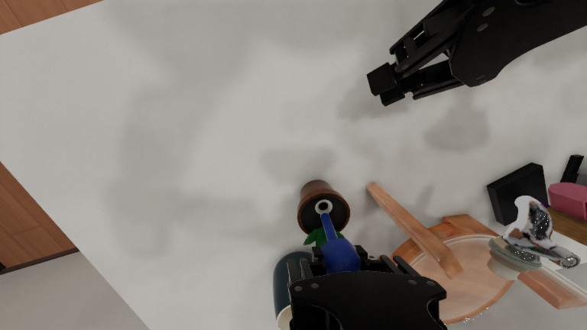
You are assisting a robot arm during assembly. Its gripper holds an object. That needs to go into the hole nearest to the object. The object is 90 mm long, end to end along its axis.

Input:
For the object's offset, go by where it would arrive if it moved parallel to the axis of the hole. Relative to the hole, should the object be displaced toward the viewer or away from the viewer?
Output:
Toward the viewer

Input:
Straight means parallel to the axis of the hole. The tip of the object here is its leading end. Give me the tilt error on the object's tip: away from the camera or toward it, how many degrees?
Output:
Away from the camera, 2.1°

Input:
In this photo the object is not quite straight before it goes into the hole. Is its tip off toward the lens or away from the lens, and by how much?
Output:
Away from the lens, 2.1°

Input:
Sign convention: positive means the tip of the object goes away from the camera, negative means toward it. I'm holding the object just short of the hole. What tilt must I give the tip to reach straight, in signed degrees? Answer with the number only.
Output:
-2.1

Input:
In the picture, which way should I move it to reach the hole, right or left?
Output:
right

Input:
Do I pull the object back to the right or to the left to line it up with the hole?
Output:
right

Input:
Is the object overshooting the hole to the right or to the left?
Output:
left
